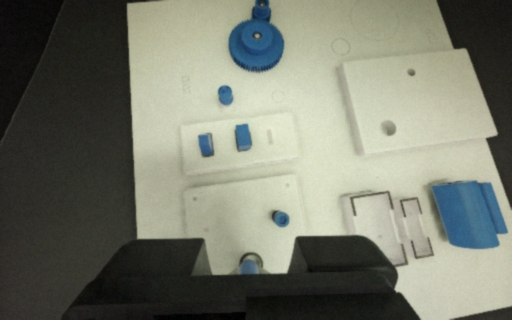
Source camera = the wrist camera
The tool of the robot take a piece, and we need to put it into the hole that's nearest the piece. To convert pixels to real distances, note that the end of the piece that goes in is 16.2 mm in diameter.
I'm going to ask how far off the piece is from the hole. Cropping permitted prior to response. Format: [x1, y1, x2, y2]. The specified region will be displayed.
[200, 200, 300, 300]
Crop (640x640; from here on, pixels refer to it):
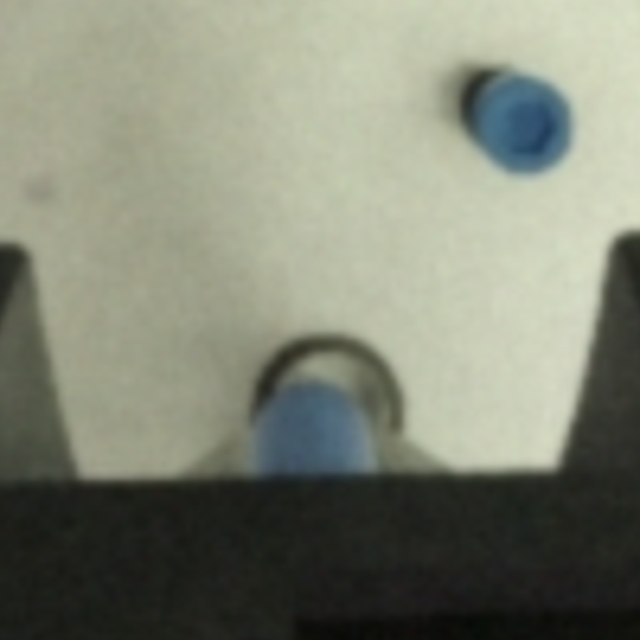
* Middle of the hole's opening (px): (328, 416)
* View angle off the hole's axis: 18°
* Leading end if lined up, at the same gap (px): (330, 444)
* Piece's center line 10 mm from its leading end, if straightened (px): (311, 472)
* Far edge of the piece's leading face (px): (314, 509)
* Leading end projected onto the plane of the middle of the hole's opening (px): (309, 415)
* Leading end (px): (310, 443)

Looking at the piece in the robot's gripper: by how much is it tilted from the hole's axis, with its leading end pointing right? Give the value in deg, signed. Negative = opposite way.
1
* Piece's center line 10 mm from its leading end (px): (310, 472)

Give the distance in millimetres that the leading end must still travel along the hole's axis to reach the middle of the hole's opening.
Hard to tell from this far: roughly 0 to 15 mm. A closer look would settle it.
